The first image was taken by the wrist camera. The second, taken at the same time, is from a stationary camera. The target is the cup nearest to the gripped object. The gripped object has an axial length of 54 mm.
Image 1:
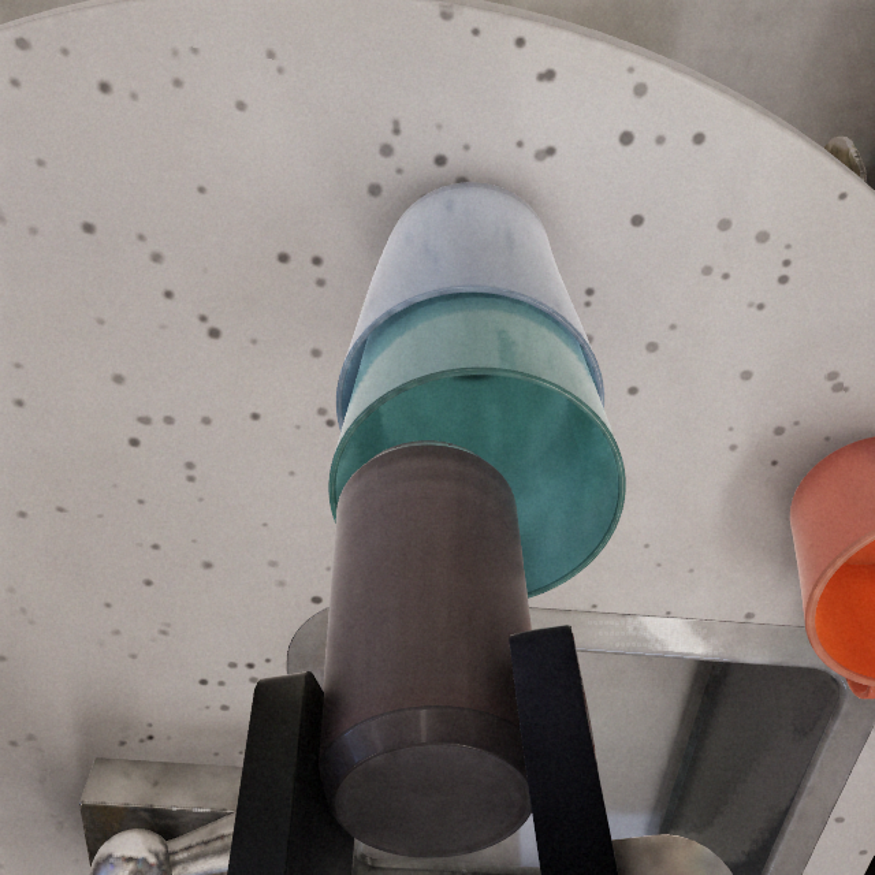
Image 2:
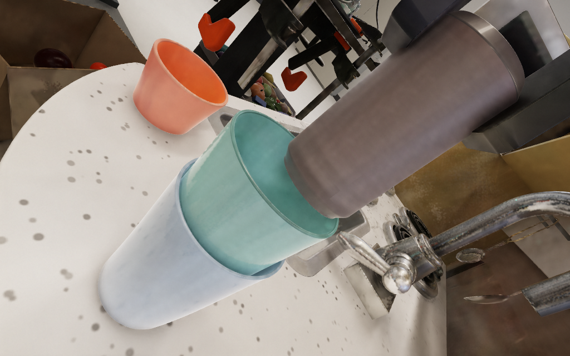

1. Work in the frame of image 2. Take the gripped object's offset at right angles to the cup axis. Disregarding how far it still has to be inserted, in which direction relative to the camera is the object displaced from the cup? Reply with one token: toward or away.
toward
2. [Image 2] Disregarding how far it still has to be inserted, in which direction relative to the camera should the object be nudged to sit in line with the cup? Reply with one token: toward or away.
away
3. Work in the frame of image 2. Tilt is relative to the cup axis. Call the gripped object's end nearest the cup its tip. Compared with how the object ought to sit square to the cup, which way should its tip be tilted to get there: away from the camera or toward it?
Away from the camera
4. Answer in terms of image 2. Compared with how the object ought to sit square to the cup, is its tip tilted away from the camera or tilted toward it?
Toward it
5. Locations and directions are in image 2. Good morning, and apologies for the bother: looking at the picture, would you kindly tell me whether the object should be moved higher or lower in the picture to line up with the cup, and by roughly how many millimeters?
Higher, by 7.5 mm
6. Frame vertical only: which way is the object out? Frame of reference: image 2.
Toward the bottom
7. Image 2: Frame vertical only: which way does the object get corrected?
Toward the top
